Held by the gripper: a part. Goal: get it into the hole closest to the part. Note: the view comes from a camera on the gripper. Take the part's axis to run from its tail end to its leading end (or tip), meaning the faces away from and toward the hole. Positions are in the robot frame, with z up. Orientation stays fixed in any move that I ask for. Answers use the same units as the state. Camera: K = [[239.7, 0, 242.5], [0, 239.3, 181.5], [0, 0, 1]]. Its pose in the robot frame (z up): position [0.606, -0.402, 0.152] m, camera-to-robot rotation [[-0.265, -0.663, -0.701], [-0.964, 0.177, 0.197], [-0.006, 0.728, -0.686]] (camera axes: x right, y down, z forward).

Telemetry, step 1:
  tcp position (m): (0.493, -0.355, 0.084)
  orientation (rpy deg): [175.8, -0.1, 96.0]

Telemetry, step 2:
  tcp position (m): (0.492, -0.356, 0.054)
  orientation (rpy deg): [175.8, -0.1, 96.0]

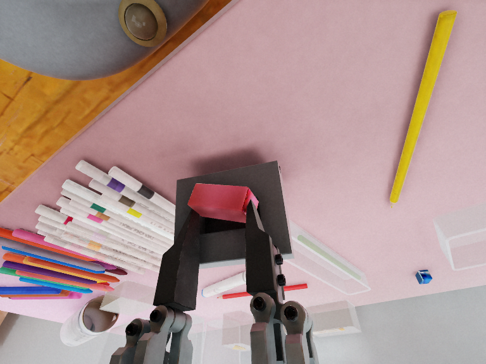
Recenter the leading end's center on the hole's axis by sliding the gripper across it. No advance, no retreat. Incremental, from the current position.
(-0.001, 0.003, 0.002)
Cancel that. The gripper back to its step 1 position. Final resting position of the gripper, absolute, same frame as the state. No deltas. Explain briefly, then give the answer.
Now at (0.492, -0.356, 0.054)
Move by (0.001, 0.001, 0.030)
x: 0.492 + 0.001 = 0.493
y: -0.356 + 0.001 = -0.355
z: 0.054 + 0.030 = 0.084
So: (0.493, -0.355, 0.084)
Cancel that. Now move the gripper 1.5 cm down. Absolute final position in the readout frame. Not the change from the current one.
(0.492, -0.356, 0.039)
